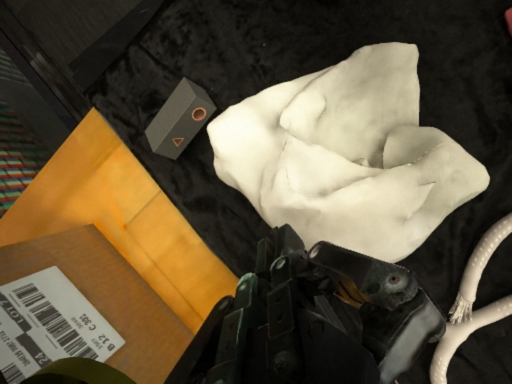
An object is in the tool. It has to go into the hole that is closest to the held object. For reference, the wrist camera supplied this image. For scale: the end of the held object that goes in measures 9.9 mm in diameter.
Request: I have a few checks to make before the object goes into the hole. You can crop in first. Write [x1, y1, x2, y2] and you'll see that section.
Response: [120, 80, 330, 290]
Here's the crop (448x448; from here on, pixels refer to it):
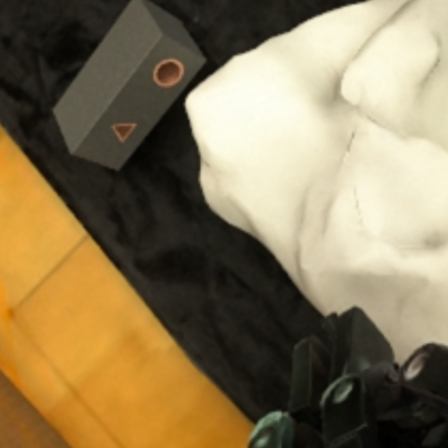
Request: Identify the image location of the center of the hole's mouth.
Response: (168, 73)
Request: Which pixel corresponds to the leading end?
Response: (327, 315)
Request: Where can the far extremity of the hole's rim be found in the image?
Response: (173, 81)
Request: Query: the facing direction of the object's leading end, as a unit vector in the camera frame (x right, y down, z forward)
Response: [-0.52, -0.84, 0.16]
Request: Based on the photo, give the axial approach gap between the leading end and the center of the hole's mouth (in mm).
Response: 140.0 mm
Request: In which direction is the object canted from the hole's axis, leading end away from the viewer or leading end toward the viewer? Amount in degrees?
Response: Unclear from this view: probably between 27° toward and 7° away. I'd look again from closer, or from another side.
